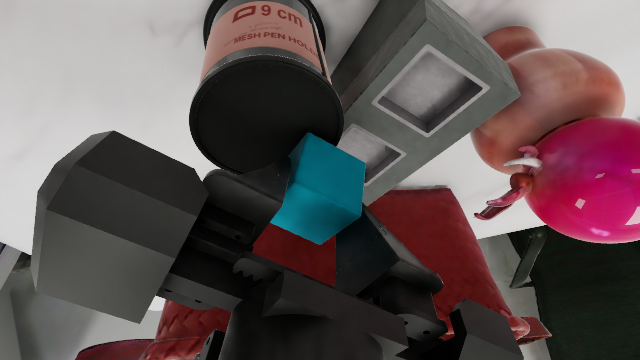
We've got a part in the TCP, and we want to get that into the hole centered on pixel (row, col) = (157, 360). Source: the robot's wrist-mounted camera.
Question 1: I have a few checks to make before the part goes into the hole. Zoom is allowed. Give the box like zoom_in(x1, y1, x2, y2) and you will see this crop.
zoom_in(240, 0, 540, 300)
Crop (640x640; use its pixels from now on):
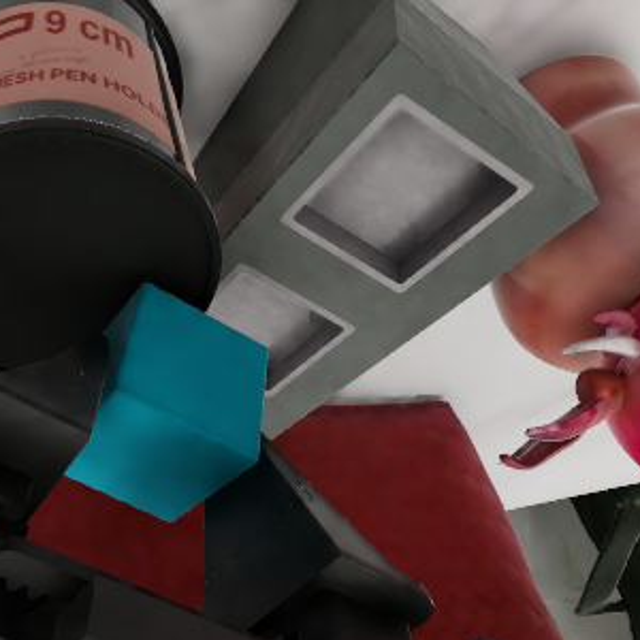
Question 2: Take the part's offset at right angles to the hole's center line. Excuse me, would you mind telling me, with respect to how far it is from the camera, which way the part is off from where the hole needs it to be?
Too near the camera
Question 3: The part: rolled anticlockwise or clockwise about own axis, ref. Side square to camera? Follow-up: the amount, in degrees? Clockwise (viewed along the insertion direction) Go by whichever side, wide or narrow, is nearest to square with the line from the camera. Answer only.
Clockwise, 21°
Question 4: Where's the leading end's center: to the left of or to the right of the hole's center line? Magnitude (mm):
Left, 26.0 mm
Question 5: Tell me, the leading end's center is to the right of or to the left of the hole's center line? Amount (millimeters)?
Left, 26.0 mm
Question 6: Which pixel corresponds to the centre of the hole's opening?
[256, 336]
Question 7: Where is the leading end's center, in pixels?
[170, 354]
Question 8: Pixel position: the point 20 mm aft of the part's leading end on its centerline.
[157, 404]
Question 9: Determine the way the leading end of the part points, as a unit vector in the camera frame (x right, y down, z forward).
[0.18, -0.73, 0.66]
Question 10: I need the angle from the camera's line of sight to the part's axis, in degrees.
46°
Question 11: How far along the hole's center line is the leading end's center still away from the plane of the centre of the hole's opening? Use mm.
38.1 mm
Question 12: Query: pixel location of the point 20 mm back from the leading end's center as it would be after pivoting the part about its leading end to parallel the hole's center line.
[157, 405]
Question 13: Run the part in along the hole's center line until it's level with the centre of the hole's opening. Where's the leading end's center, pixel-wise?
[190, 273]
